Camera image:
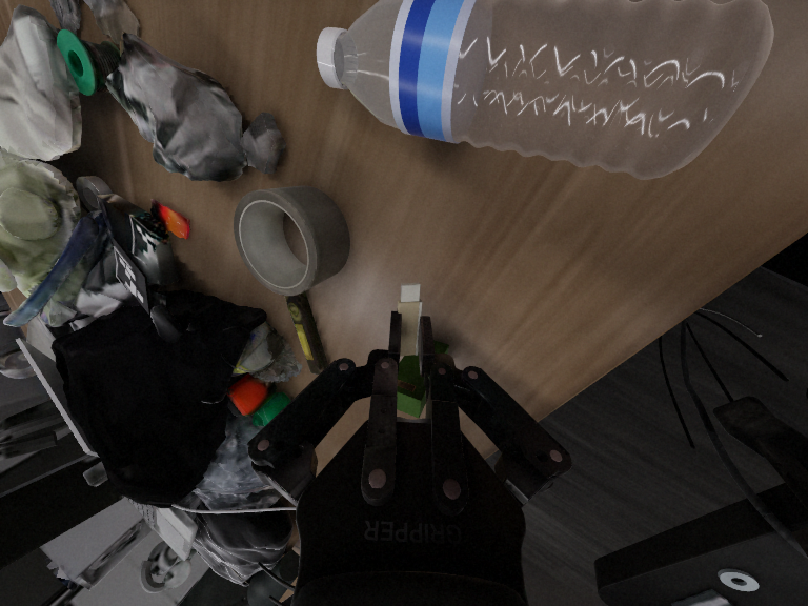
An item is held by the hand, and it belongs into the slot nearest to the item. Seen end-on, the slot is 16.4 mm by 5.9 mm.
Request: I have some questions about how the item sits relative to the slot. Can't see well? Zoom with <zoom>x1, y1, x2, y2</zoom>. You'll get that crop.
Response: <zoom>350, 290, 480, 420</zoom>
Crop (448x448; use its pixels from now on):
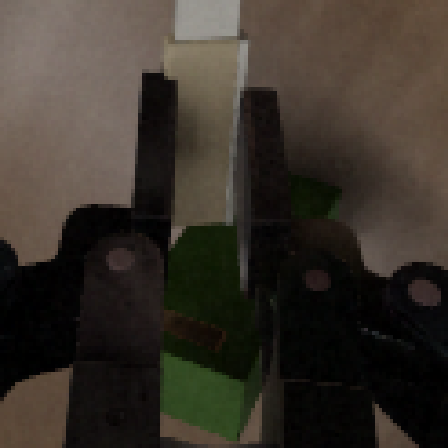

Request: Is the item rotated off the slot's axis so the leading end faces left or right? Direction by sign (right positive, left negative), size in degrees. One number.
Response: 1

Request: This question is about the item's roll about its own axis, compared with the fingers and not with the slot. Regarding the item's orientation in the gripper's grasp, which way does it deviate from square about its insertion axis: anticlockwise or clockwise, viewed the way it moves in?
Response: Anticlockwise

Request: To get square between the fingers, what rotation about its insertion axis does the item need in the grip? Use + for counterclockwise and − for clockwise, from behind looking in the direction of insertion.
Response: -12°

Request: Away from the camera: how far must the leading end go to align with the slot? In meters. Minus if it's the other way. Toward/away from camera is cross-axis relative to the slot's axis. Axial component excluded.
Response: -0.0013

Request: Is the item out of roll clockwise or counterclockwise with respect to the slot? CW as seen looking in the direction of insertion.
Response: counterclockwise

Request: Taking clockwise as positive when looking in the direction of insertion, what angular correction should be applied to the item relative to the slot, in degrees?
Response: 35°
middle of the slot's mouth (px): [184, 327]
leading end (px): [195, 220]
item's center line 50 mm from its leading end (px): [207, 5]
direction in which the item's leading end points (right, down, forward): [-0.04, 0.87, 0.49]
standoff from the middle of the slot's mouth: 0.0286 m
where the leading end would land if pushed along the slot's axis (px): [186, 323]
